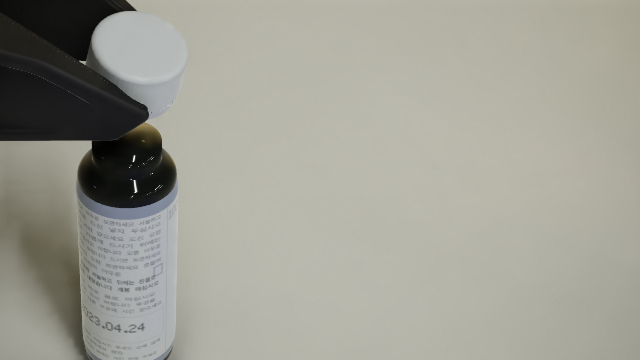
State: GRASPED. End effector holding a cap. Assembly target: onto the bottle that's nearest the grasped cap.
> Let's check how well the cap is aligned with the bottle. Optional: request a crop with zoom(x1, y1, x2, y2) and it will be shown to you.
zoom(30, 10, 250, 230)
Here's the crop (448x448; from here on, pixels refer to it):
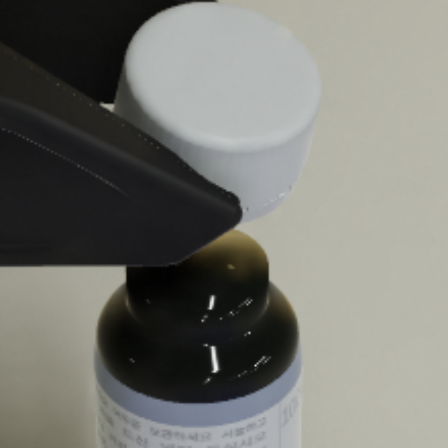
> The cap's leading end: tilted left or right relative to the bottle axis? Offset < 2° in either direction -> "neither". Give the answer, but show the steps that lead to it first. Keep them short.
Leading end at (206, 152)
10 mm back along its center line: (221, 92)
If it were straight, that would be at (205, 76)
The difference has a component of 15.6 px right
At about 9.39 px/mm, that's 15.6 / 9.39 = 1.7 mm
Its upper end leans asin(1.7 / 10) = 10° that way, so its leading end points left
=> Left
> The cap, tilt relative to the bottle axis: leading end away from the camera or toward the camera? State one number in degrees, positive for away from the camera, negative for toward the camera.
14
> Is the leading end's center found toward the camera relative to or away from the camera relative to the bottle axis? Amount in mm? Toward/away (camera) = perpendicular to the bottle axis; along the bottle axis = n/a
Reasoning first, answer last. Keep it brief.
Leading end at (206, 152), bottle at (197, 264)
Gap along the axis ≈ 13.2 mm
Pushed straight on, it lands at (207, 247)
Its miss has a component of 16.9 px away from the camera
Scale that way ≈ 5.35 px/mm
Offset = 16.9 / 5.35 = 3.2 mm
=> Away, 3.2 mm
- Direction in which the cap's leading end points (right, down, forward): [-0.28, 0.59, 0.76]
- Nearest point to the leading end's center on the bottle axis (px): (195, 169)
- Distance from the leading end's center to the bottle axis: 3.4 mm
